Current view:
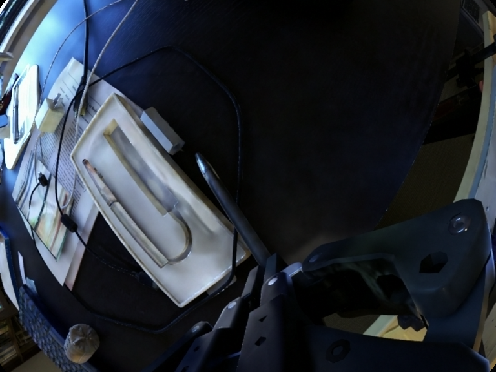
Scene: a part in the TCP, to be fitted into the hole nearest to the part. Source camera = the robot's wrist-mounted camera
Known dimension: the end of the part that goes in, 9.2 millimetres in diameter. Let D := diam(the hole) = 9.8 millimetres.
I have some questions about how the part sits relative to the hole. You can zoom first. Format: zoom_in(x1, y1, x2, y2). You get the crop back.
zoom_in(140, 100, 240, 200)
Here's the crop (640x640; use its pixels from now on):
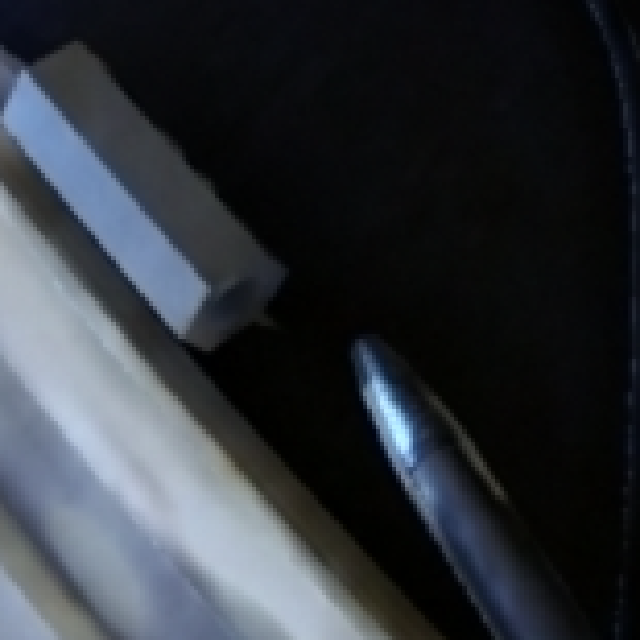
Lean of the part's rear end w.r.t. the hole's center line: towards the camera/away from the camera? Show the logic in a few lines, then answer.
If it were straight, the part would be seen about 71° from end-on
It's seen about 51° from end-on
Its rear end leans 71 - 51 = 20° towards the camera, so its leading end points away from the camera
Final answer: Towards
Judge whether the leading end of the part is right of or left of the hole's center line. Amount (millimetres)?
8.5 mm right
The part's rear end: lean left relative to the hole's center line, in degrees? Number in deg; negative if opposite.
9
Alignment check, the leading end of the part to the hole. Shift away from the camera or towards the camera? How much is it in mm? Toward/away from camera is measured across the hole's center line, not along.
0.7 mm towards
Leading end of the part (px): (366, 347)
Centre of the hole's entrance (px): (235, 304)
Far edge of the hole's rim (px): (246, 314)
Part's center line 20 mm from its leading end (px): (436, 462)
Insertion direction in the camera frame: [-0.69, -0.72, 0.06]
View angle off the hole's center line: 66°
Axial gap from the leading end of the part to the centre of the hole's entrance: 16.0 mm
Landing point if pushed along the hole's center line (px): (287, 260)
